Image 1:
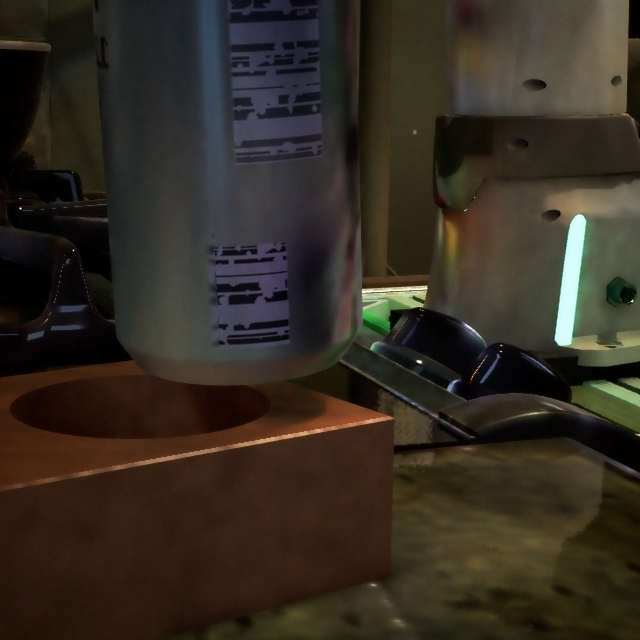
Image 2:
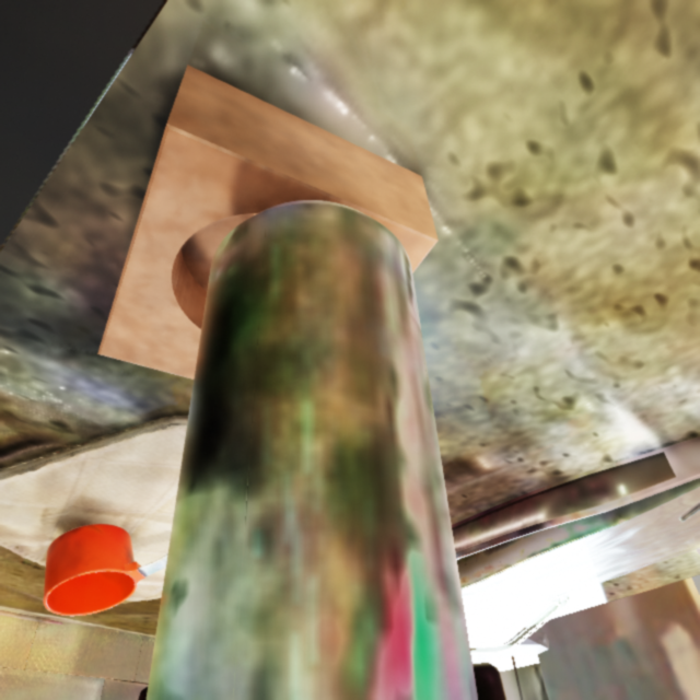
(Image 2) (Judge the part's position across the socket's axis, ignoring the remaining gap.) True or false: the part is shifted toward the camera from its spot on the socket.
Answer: True

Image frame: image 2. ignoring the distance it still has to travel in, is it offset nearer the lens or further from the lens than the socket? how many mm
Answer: nearer the lens, 19 mm

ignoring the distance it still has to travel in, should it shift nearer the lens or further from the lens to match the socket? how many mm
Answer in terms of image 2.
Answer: further from the lens, 19 mm

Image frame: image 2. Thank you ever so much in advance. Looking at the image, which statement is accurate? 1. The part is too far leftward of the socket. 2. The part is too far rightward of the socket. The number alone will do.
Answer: 2

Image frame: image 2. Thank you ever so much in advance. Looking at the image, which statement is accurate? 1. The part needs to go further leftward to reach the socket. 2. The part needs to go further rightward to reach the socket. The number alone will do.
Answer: 1

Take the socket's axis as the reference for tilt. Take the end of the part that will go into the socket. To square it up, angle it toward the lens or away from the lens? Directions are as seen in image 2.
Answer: Away from the lens

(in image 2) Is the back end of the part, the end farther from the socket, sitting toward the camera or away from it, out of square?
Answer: Away from it
